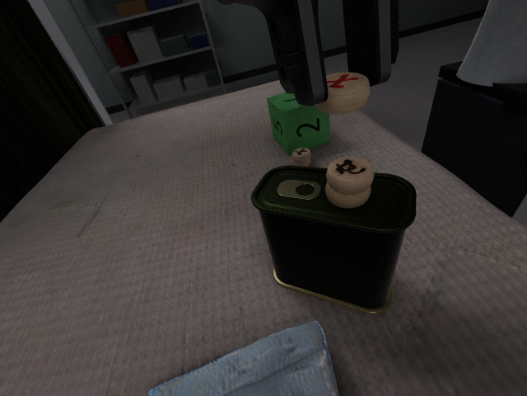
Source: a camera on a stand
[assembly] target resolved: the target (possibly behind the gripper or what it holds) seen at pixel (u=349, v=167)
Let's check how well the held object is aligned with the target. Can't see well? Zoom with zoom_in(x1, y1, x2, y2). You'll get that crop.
zoom_in(230, 60, 390, 220)
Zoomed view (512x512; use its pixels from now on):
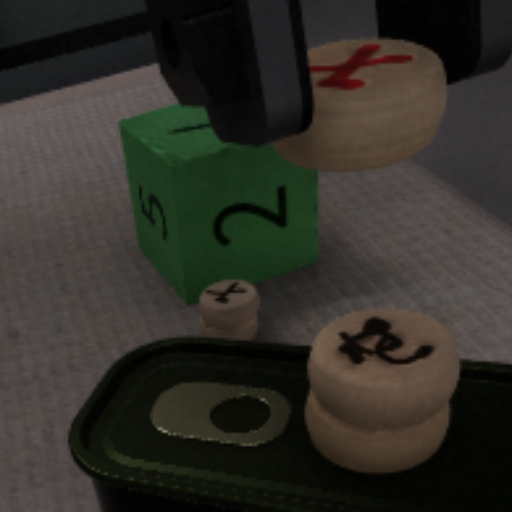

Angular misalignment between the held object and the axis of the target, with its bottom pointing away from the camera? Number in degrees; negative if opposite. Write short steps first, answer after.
Bottom at (351, 137)
10 mm back along its center line: (354, 68)
If it were straight, that would be at (352, 66)
The difference has a component of 1.5 px closer to the camera
At about 2.33 px/mm, that's 1.5 / 2.33 = 0.6 mm
Its tail end leans asin(0.6 / 10) = 3° that way, so its bottom points farther from the camera
Answer: 3

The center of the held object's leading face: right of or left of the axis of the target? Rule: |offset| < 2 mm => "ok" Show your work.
Bottom at (351, 137), target at (382, 342)
Gap along the axis ≈ 33.9 mm
Pushed straight on, it lands at (350, 330)
Its miss has a component of 32.3 px left
Scale that way ≈ 6.1 px/mm
Offset = 32.3 / 6.1 = 5.3 mm
Answer: left

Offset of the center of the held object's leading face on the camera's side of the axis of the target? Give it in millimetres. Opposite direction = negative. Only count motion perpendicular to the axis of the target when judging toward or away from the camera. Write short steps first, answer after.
Bottom at (351, 137), target at (382, 342)
Gap along the axis ≈ 33.9 mm
Pushed straight on, it lands at (350, 330)
Its miss has a component of 12.4 px farther from the camera
Scale that way ≈ 3.28 px/mm
Offset = 12.4 / 3.28 = 3.8 mm
Answer: -3.8

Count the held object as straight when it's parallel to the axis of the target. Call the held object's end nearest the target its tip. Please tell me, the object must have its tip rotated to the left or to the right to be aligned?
To the right.

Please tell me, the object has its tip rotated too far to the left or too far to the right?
Too far to the left.

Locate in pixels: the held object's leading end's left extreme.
(271, 142)

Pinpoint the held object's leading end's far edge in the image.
(354, 103)

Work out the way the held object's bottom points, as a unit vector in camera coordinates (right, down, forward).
[0.17, 0.71, 0.68]
